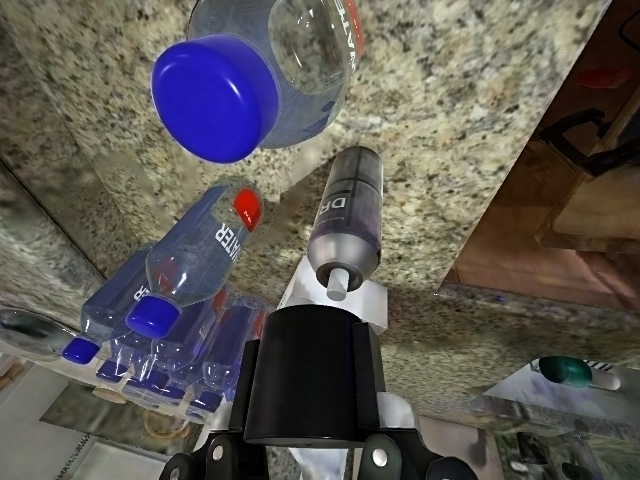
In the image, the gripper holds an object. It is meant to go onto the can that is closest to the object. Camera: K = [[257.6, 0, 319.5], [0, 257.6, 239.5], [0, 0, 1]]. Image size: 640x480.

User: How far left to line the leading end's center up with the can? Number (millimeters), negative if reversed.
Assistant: -8.7
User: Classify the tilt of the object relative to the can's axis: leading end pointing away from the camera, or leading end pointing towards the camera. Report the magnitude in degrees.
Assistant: 4° towards
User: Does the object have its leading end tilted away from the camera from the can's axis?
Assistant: no
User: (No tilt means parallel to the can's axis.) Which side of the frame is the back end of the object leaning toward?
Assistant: Right
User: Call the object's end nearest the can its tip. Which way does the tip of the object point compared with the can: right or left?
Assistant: Left
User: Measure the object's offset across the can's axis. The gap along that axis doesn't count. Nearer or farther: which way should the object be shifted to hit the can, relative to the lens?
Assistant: Farther
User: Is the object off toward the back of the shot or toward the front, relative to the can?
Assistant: Toward the front
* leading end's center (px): (313, 327)
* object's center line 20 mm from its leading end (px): (312, 369)
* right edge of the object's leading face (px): (362, 330)
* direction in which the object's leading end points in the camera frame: [0.02, -0.75, 0.67]
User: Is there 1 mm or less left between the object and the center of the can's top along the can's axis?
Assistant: no
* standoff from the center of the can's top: 24.1 mm
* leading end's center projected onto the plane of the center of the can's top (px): (322, 289)
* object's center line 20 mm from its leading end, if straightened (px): (304, 367)
